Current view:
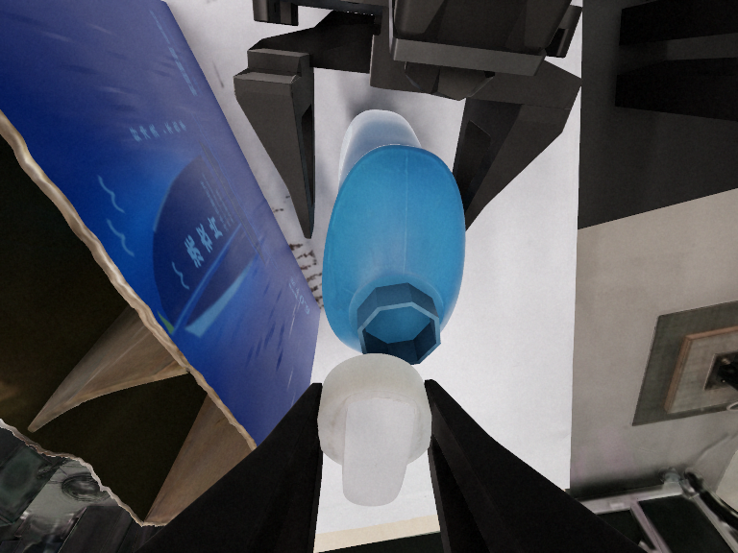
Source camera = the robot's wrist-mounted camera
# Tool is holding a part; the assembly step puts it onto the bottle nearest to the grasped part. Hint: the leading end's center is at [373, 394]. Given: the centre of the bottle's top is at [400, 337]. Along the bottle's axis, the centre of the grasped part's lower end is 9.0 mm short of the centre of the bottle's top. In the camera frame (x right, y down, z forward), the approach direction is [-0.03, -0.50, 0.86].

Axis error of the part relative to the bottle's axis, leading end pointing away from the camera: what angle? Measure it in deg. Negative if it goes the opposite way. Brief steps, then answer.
If it were straight, the part would be seen about 49° from end-on
It's seen about 45° from end-on
Its tail end leans 49 - 45 = 4° closer to the camera, so its leading end points farther from the camera
=> 4

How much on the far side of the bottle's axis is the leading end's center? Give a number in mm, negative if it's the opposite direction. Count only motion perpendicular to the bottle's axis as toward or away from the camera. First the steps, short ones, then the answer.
Leading end at [373, 394], bottle at [400, 337]
Gap along the axis ≈ 9.0 mm
Pushed straight on, it lands at [372, 372]
Its miss has a component of 32.4 px farther from the camera
Scale that way ≈ 2.35 px/mm
Offset = 32.4 / 2.35 = 13.8 mm
=> 13.8

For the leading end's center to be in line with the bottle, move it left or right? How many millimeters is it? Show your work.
Leading end at [373, 394], bottle at [400, 337]
Gap along the axis ≈ 9.0 mm
Pushed straight on, it lands at [372, 372]
Its miss has a component of 31.5 px left
Scale that way ≈ 3.15 px/mm
Offset = 31.5 / 3.15 = 10.0 mm
=> right, 10.0 mm

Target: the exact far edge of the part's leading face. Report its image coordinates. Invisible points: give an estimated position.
[378, 430]

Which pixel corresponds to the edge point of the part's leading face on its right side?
[425, 389]

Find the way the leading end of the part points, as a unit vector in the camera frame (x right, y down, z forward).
[-0.02, -0.44, 0.90]
